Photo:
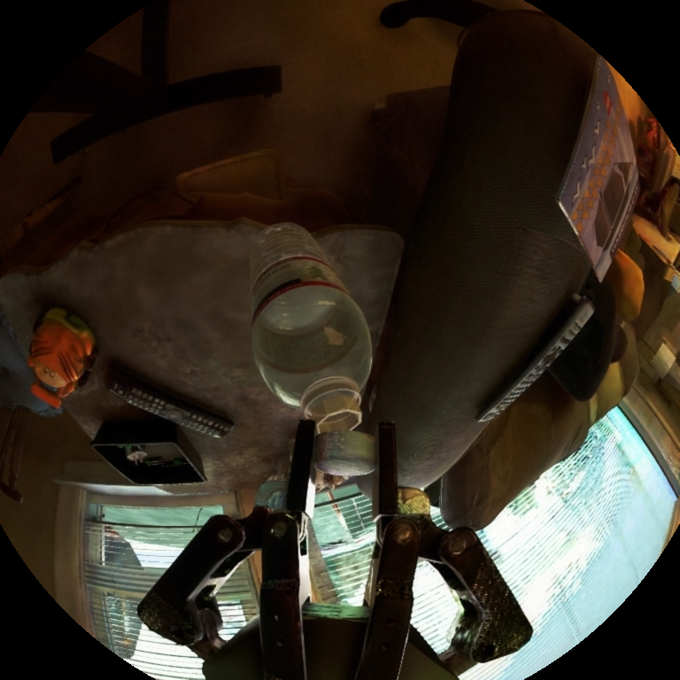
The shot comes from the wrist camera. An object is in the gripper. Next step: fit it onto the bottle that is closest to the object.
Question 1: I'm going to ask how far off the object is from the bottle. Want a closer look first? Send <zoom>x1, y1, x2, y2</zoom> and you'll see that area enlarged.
<zoom>300, 380, 410, 490</zoom>
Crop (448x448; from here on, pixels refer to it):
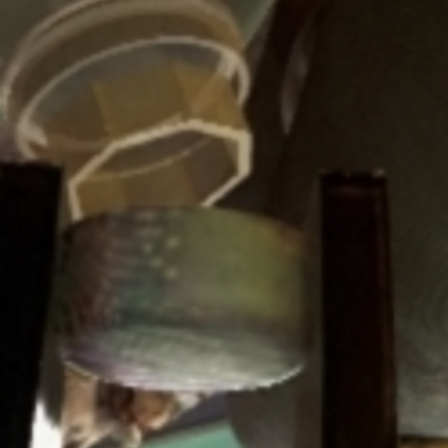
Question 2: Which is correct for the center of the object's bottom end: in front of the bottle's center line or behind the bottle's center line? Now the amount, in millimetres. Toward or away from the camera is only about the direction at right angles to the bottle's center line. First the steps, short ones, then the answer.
Leading end at (185, 259), bottle at (159, 181)
Gap along the axis ≈ 9.0 mm
Pushed straight on, it lands at (159, 185)
Its miss has a component of 3.9 px away from the viewer
Scale that way ≈ 4.52 px/mm
Offset = 3.9 / 4.52 = 0.9 mm
Final answer: 0.9 mm behind
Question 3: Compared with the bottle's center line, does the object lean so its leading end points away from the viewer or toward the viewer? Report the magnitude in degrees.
0°
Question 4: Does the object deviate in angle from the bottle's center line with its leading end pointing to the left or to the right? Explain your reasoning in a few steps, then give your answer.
Leading end at (185, 259)
10 mm back along its center line: (181, 352)
If it were straight, that would be at (217, 346)
The difference has a component of 36.1 px to the left
At about 10.49 px/mm, that's 36.1 / 10.49 = 3.4 mm
Its rear end leans asin(3.4 / 10) = 20° that way, so its leading end points to the right
Final answer: right
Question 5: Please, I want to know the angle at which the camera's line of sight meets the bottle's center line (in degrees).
62
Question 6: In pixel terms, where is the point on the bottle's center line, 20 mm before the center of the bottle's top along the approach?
(220, 352)
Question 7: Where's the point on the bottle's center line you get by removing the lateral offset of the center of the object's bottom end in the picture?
(185, 255)
